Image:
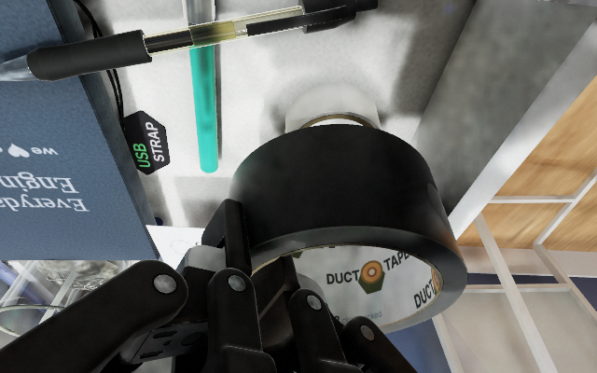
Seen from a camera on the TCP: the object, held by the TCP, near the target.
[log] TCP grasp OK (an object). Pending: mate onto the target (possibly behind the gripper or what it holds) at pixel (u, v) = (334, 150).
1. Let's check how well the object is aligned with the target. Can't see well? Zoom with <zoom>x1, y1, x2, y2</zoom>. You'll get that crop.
<zoom>180, 50, 480, 350</zoom>
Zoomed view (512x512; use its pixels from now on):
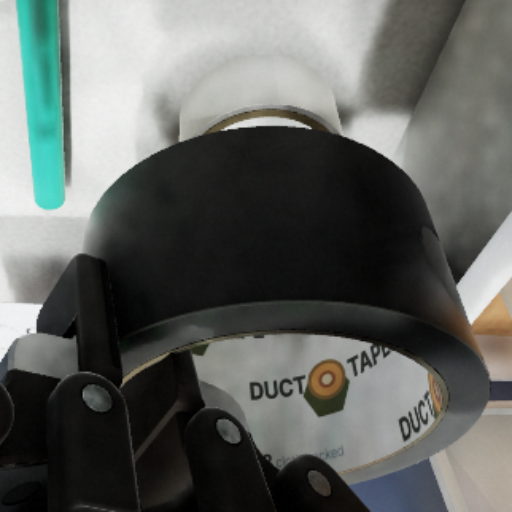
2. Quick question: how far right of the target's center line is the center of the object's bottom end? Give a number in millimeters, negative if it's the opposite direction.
-4.8
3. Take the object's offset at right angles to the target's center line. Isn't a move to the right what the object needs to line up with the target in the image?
Yes
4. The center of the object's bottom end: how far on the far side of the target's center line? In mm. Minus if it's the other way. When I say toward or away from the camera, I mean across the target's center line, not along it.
14.2
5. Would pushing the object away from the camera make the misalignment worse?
Yes
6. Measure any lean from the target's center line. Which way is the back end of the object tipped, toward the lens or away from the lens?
Toward the lens
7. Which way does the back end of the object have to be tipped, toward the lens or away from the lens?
Away from the lens
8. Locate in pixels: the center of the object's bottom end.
(254, 258)
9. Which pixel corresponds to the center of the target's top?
(262, 171)
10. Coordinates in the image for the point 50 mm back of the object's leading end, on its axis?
(269, 428)
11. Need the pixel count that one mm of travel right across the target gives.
3.5
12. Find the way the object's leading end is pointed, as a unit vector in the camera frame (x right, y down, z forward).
[-0.01, -0.76, 0.65]
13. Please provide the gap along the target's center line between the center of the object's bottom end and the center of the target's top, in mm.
20.1 mm
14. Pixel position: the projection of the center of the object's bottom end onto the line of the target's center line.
(268, 225)
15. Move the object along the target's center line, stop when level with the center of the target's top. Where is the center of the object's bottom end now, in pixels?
(249, 205)
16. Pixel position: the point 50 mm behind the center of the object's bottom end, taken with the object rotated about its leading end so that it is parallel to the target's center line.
(270, 431)
